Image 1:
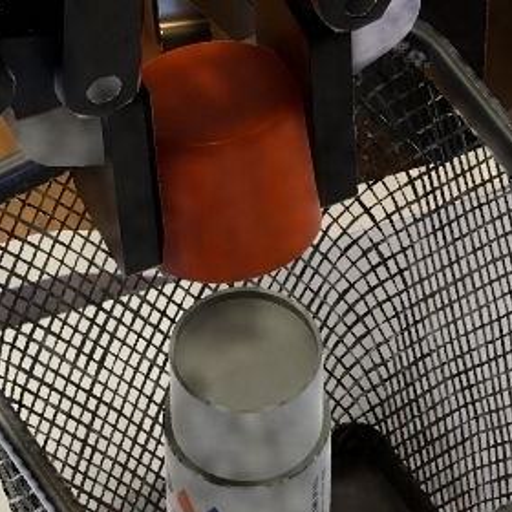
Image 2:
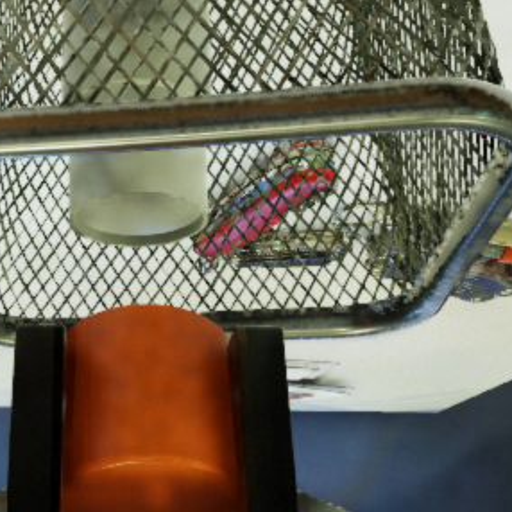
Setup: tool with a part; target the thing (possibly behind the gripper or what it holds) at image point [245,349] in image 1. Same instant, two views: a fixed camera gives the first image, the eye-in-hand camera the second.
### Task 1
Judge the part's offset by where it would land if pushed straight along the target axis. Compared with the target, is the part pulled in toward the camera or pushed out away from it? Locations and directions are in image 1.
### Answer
Pushed out
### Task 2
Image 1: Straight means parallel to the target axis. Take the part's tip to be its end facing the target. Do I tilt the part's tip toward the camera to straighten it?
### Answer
No.
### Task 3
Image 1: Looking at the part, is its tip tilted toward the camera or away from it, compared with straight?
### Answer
toward
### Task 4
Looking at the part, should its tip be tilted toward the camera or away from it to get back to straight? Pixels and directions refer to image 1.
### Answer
away
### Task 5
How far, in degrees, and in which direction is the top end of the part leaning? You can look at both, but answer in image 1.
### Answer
7.2° to the left
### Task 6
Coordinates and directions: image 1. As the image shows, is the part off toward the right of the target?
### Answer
No
